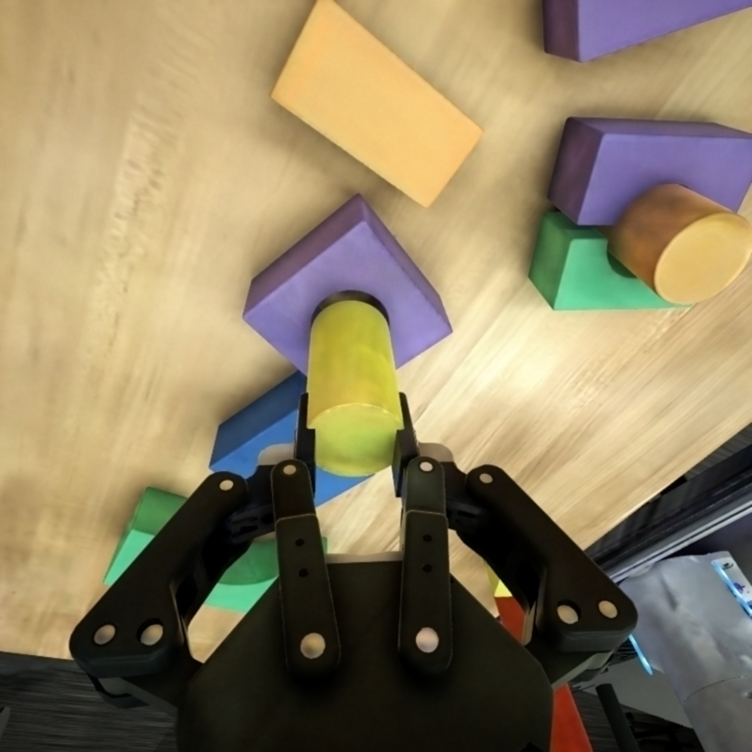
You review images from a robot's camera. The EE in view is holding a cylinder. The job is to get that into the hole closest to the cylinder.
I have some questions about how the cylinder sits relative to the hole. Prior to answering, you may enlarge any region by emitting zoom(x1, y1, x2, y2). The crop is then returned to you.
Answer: zoom(180, 200, 450, 470)
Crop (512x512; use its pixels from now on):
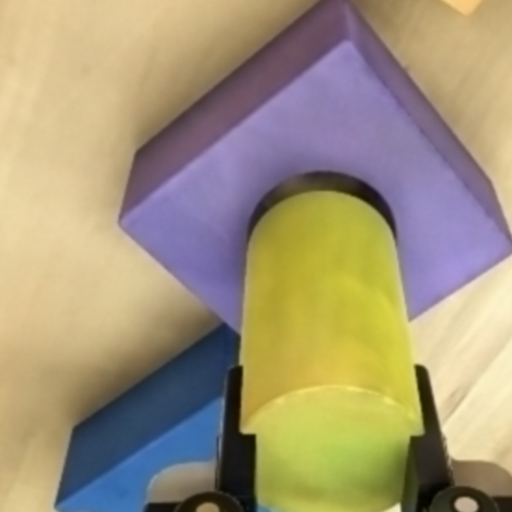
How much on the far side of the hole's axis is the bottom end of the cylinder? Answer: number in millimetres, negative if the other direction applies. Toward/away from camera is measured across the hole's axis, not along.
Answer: 1.8
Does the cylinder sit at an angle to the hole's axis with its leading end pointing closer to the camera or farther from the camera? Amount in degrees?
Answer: 0°
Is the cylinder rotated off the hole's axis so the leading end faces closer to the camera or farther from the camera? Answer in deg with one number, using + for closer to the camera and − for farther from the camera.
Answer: 0
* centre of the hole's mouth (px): (322, 238)
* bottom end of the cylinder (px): (321, 254)
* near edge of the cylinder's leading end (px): (317, 189)
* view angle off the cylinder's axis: 33°
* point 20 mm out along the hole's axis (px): (325, 281)
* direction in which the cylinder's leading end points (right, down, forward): [-0.07, -0.61, 0.79]
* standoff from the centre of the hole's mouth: 5.0 mm
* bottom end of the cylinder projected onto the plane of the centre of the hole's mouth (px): (321, 244)
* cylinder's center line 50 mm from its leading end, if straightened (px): (330, 379)
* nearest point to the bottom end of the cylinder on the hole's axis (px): (322, 248)
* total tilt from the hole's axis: 1°
